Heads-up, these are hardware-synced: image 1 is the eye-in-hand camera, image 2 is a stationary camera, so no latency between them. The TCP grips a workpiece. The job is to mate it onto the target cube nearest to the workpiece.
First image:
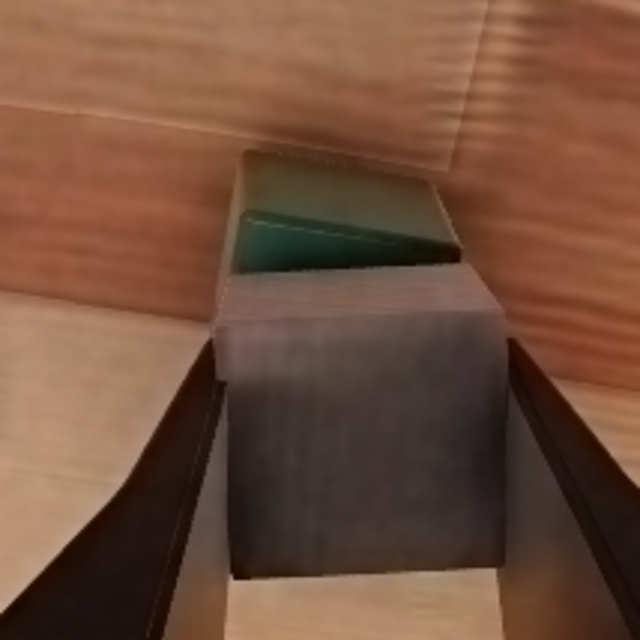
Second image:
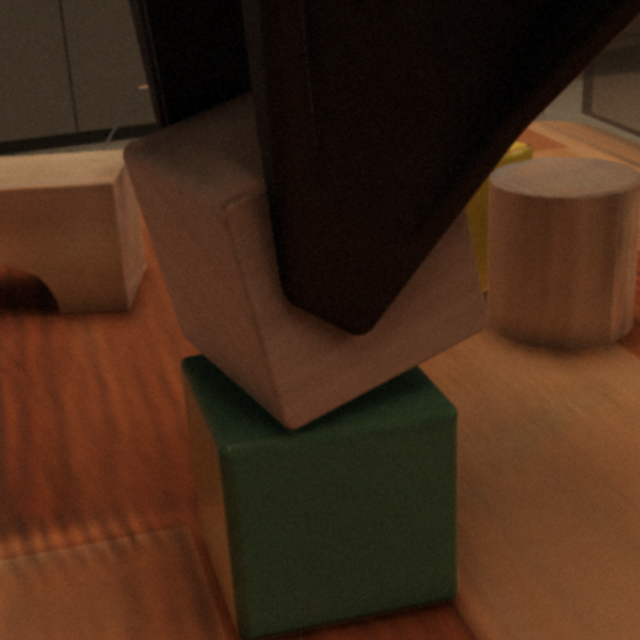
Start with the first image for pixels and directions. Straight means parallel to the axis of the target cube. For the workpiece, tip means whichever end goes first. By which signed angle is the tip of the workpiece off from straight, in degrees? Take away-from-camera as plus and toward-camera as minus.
+12°
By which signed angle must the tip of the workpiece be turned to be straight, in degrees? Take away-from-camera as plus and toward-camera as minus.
-12°
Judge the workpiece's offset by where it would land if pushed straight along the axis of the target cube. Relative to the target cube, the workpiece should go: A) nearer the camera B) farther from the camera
A
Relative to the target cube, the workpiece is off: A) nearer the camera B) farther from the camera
B
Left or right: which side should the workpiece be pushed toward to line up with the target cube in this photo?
left
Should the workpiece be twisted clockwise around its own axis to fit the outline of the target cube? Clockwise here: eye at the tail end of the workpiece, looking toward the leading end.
yes
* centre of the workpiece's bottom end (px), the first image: [354, 381]
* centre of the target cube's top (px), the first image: [332, 336]
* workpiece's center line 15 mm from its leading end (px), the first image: [359, 416]
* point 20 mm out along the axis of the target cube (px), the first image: [342, 413]
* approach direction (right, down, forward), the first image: [0.00, -0.50, 0.86]
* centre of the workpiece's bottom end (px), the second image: [329, 336]
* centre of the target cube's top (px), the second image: [309, 378]
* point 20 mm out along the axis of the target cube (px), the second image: [301, 230]
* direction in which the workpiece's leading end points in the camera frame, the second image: [0.25, 0.83, 0.50]
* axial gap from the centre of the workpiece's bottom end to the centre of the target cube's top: 3.9 mm
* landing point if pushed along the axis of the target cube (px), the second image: [330, 363]
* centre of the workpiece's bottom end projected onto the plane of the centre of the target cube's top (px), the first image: [352, 367]
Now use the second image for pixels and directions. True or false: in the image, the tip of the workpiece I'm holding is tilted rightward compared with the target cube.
True
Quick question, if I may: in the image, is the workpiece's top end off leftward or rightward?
It is off 10° leftward.
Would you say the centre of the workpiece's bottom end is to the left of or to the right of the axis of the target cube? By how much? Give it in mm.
2.8 mm right
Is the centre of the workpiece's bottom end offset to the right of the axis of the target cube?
yes
